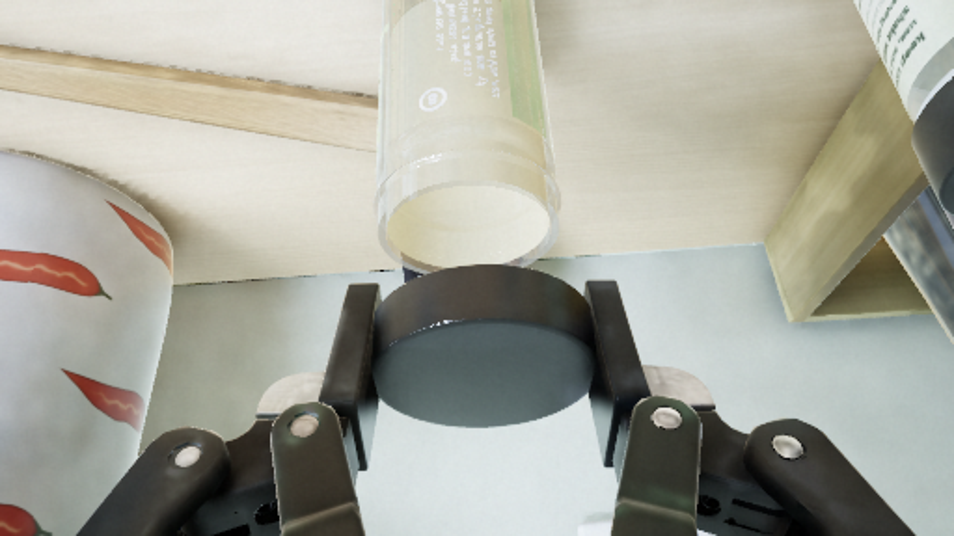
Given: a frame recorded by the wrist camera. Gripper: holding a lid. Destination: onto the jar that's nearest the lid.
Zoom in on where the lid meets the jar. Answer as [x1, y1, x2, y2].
[310, 40, 700, 430]
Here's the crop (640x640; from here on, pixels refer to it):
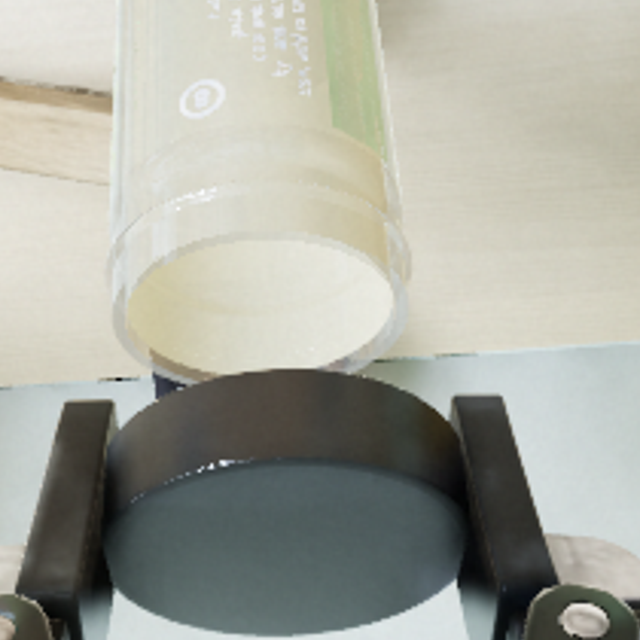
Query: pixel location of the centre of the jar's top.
(260, 321)
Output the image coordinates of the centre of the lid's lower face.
(283, 477)
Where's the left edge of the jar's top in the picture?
(111, 329)
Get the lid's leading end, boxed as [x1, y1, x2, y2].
[101, 366, 463, 562]
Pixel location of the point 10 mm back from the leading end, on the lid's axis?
(285, 540)
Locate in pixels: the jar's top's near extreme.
(255, 229)
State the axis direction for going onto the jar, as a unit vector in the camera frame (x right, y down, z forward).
[-0.05, -0.87, 0.49]
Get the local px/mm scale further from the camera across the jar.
3.5
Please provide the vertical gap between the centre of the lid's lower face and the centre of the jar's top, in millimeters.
26.4 mm
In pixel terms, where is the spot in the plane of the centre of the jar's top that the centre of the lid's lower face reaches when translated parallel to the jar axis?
(274, 319)
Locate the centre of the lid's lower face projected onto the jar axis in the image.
(268, 479)
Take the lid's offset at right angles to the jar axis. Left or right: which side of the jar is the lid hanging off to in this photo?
right
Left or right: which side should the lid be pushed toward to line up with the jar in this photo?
left
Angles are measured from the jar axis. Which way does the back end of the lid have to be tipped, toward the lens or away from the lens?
Away from the lens
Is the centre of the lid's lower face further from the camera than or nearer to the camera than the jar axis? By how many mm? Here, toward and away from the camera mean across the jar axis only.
nearer, 0.5 mm
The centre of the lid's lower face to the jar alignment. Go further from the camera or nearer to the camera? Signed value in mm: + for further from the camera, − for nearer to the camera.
0.5
